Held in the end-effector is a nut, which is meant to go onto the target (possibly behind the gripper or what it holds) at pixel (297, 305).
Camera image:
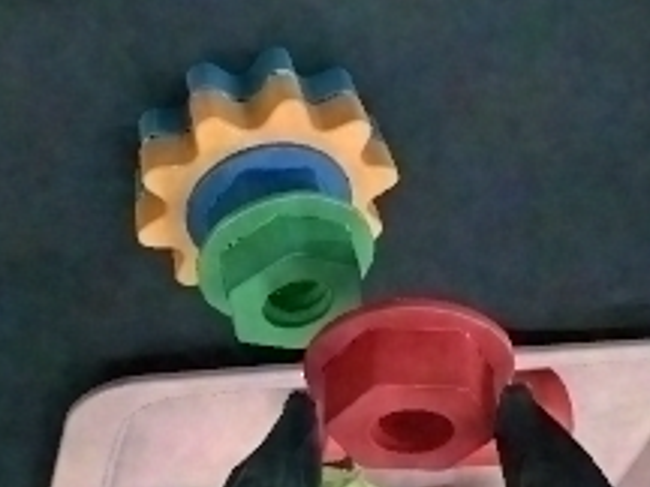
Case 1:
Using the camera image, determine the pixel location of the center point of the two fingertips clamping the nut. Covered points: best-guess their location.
(404, 392)
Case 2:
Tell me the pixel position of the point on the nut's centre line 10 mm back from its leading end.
(411, 416)
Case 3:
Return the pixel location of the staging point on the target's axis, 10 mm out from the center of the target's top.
(308, 350)
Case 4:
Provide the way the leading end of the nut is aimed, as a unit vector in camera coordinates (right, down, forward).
[0.00, -0.66, 0.75]
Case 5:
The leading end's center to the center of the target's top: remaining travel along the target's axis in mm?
19.8 mm
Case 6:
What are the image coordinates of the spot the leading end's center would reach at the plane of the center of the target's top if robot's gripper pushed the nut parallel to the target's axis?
(376, 272)
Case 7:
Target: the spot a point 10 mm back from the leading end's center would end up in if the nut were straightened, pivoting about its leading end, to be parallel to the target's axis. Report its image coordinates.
(426, 414)
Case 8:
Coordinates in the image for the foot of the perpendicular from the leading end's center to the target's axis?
(320, 397)
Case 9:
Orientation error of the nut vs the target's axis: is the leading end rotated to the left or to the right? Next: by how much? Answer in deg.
14 degrees right
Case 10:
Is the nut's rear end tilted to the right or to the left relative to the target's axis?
left
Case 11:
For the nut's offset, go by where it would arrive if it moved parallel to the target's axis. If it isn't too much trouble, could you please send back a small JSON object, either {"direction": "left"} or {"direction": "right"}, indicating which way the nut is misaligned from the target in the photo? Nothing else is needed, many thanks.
{"direction": "right"}
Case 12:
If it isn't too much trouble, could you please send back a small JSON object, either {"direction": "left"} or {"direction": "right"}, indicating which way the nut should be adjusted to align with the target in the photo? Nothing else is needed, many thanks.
{"direction": "left"}
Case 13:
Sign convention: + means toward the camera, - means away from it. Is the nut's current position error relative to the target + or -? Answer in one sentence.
The error is +.
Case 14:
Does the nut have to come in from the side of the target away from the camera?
No
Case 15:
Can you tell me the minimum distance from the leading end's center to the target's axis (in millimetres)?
15.6
